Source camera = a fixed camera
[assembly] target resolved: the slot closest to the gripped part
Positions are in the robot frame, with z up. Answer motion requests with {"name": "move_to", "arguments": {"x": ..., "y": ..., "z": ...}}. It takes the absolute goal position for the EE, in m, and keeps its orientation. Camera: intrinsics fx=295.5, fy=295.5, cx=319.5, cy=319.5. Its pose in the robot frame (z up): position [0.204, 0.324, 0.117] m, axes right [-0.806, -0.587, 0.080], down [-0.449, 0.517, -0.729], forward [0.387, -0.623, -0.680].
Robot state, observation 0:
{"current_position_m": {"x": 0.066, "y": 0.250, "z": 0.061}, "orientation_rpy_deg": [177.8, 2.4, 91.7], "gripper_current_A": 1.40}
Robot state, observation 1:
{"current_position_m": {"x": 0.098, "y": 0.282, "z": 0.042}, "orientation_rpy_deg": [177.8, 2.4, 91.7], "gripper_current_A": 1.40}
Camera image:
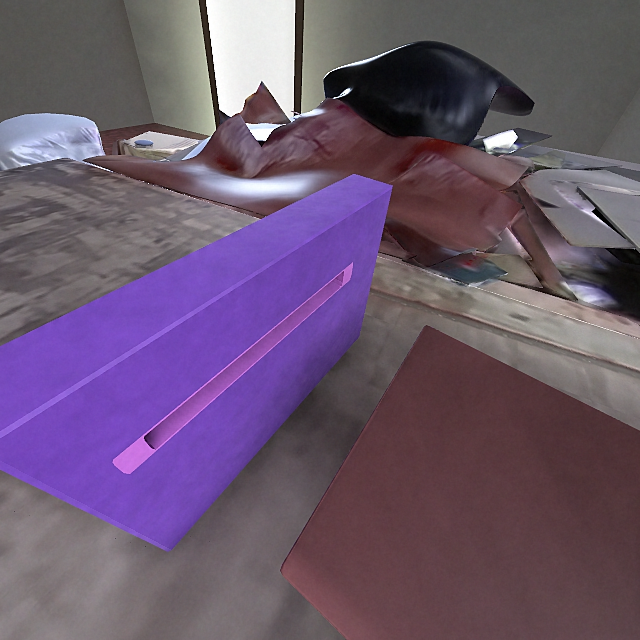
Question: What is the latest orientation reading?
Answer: [177.8, 2.4, 91.7]

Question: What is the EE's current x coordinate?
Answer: 0.098 m
